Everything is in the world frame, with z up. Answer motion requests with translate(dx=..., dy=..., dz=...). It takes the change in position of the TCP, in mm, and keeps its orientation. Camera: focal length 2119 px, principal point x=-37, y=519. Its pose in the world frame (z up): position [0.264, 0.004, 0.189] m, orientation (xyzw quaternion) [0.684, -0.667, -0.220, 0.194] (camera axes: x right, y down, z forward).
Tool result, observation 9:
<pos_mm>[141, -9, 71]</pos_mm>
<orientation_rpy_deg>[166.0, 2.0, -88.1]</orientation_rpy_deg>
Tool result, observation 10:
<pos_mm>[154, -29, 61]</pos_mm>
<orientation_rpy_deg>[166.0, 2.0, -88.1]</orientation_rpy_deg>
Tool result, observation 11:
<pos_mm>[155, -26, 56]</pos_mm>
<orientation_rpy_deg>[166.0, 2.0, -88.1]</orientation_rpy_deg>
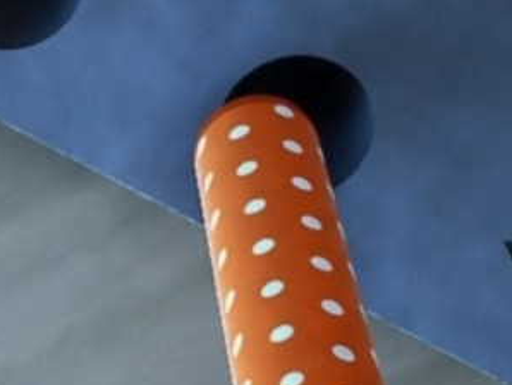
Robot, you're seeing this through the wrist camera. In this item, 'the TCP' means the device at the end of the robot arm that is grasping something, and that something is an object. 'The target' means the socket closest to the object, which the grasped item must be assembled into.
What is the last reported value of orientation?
[166.0, 2.0, -88.1]
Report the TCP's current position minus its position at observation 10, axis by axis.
[1, 3, -5]
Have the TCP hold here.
translate(dx=0, dy=0, dz=0)
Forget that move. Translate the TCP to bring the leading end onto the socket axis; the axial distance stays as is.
translate(dx=0, dy=-5, dz=0)
